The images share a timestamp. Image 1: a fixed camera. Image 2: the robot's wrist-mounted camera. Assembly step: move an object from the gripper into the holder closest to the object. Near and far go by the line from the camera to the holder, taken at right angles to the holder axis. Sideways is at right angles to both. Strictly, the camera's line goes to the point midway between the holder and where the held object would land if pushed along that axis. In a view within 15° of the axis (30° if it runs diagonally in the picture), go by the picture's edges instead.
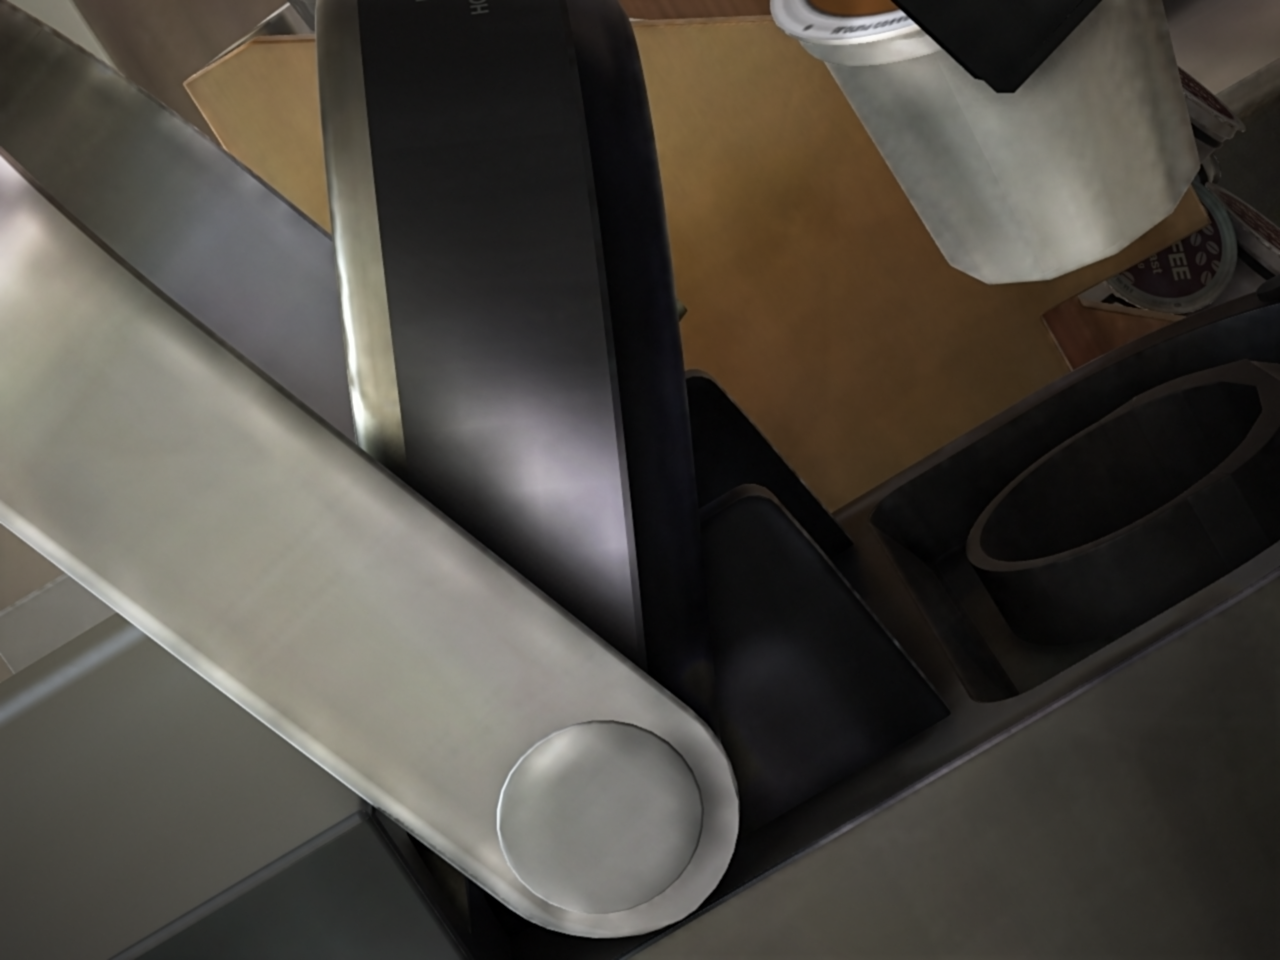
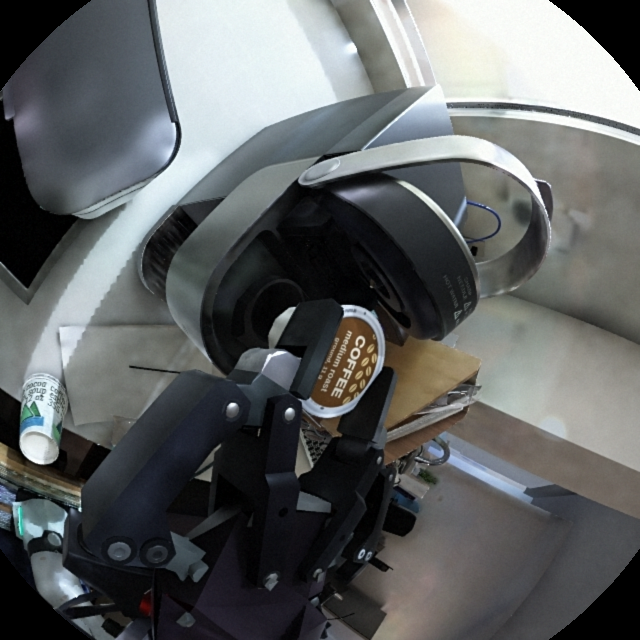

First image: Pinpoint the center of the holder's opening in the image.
(1119, 471)
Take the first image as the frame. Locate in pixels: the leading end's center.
(1073, 204)
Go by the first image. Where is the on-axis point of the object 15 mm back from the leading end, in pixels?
(1033, 113)
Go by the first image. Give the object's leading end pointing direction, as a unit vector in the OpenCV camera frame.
[0.44, 0.76, 0.49]
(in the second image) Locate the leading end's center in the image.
(297, 338)
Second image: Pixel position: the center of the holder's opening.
(278, 313)
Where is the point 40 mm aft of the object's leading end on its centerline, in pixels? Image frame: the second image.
(338, 360)
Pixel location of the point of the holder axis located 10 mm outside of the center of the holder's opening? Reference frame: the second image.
(286, 317)
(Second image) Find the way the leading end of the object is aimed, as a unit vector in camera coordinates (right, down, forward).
[-0.53, -0.20, 0.82]
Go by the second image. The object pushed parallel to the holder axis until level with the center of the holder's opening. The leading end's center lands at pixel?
(258, 316)
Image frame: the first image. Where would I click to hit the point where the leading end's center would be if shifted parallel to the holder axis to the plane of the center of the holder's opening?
(1211, 452)
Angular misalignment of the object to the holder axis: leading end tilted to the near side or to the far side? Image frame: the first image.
far side
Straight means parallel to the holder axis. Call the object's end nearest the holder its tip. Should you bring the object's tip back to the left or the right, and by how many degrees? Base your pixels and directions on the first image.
The right, 4°
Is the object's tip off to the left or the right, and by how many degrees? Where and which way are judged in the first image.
The left, 4°
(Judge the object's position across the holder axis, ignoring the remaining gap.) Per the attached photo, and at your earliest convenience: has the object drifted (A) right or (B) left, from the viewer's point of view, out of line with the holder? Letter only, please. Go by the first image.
A
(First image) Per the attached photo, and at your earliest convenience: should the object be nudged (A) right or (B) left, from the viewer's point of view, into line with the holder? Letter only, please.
B
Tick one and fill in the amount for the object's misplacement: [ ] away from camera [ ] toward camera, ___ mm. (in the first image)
Toward camera, 11.3 mm
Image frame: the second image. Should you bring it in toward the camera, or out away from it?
Out away from it
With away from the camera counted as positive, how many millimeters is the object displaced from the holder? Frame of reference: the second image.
-14.6 mm
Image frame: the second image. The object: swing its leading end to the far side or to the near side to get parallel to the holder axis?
near side
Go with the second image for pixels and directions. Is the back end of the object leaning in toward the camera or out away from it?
toward
